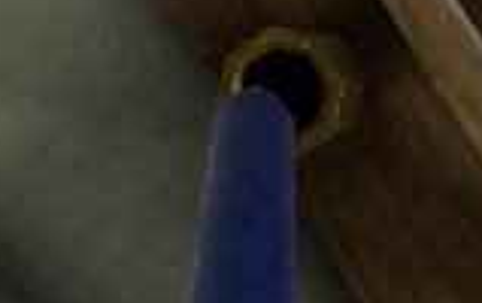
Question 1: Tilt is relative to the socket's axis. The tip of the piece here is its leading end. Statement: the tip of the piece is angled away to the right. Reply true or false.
false
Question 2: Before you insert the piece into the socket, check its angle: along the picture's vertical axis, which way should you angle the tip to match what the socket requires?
Down
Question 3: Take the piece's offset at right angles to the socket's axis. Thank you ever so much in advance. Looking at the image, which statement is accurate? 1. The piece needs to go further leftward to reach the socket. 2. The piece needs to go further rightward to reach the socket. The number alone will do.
2
